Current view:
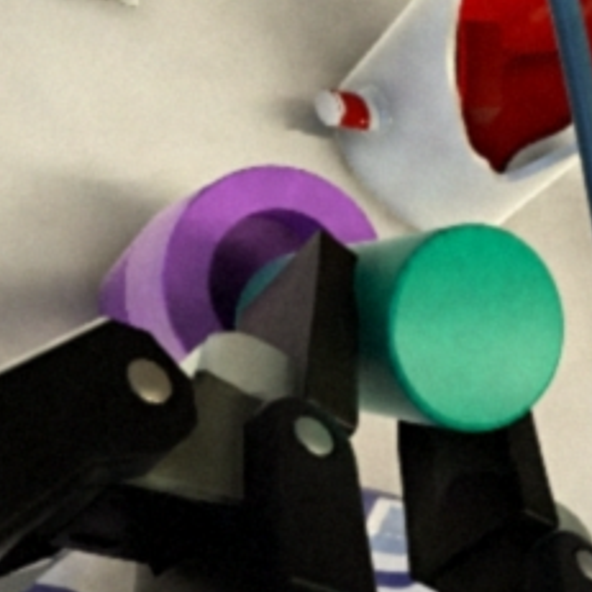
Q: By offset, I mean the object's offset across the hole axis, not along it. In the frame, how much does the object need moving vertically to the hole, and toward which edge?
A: 8 mm, toward the top edge
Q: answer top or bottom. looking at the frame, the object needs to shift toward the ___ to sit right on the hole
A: top
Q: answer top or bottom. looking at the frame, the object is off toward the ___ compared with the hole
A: bottom
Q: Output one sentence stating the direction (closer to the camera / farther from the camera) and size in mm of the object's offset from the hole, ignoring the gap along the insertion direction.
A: The object is 3 mm farther from the camera.
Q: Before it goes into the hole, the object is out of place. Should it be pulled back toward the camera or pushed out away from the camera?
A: Pulled back
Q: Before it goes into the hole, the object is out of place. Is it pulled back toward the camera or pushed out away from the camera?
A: Pushed out
